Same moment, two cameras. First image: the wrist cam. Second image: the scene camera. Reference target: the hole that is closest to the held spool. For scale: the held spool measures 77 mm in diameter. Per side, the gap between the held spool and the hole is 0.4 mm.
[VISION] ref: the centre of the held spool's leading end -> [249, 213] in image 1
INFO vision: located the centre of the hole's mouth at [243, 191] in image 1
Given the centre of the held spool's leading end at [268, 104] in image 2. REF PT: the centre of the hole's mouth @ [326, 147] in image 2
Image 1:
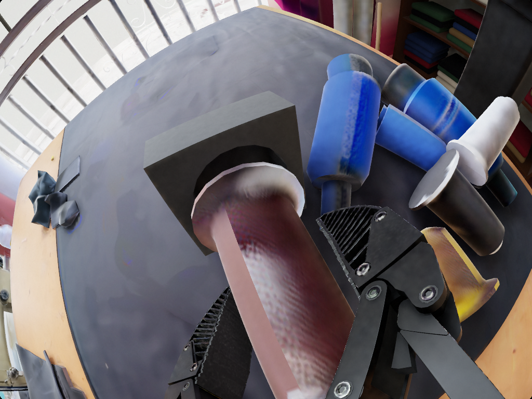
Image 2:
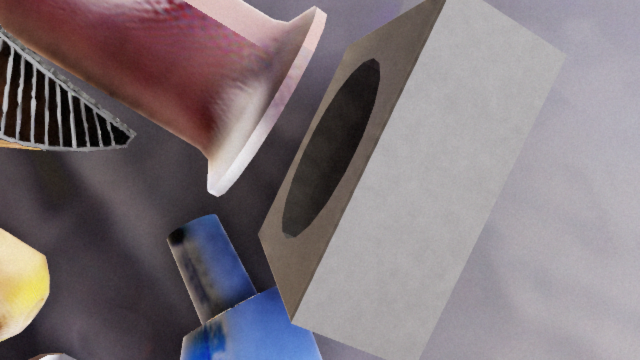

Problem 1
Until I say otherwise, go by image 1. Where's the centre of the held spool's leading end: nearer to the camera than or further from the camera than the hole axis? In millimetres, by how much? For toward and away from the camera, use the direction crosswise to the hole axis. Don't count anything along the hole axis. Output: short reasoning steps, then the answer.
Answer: Image 1: leading end at [249, 213], hole at [243, 191]
Image 2: leading end at [268, 104], hole at [326, 147]
Let g be the gap along the axis, d the offset away from image 1's camera, and s the offset to the right in image 1
s ≈ -3.9 mm
In image 1 it looks 14.9 mm out along the axis: 0.67 g + 0.74 d + 0.01 s = 14.9
In image 2 it looks 26.5 mm out along the axis: 0.97 g + 0.23 d - 0.04 s = 26.5
Solving: g = 28.5 mm, d = -5.6 mm
Answer: 5.6 mm nearer
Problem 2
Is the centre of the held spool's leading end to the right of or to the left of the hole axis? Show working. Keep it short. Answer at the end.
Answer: Leading end at [249, 213], hole at [243, 191]
Gap along the axis ≈ 28.4 mm
Pushed straight in, it lands at [236, 188]
Its miss has a component of 5.1 px to the left
Scale that way ≈ 1.31 px/mm
Offset = 5.1 / 1.31 = 3.9 mm
Answer: left
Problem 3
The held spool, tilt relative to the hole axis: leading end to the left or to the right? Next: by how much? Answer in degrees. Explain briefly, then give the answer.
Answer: Leading end at [249, 213]
50 mm back along its center line: [276, 274]
If it were straight, that would be at [283, 273]
The difference has a component of 6.5 px to the left
At about 1.87 px/mm, that's 6.5 / 1.87 = 3.5 mm
Its rear end leans asin(3.5 / 50) = 4° that way, so its leading end points to the right
Answer: 4° right
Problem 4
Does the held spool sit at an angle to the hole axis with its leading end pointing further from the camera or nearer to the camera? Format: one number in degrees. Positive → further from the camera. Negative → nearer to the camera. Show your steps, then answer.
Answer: Leading end at [249, 213]
50 mm back along its center line: [276, 274]
If it were straight, that would be at [283, 273]
The difference has a component of 1.9 px nearer to the camera
At about 0.79 px/mm, that's 1.9 / 0.79 = 2.4 mm
Its rear end leans asin(2.4 / 50) = 3° that way, so its leading end points further from the camera
Answer: 3
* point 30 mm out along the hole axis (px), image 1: [258, 216]
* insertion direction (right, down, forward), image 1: [-0.40, -0.61, 0.68]
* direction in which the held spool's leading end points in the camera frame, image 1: [-0.33, -0.61, 0.72]
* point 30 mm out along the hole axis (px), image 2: [258, 114]
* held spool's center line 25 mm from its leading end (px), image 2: [208, 68]
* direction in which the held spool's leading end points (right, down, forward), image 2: [0.83, 0.48, 0.29]
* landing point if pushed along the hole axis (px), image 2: [334, 138]
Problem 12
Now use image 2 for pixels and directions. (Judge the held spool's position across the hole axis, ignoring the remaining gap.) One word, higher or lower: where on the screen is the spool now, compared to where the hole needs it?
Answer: higher
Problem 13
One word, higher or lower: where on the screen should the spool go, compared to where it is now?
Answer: lower
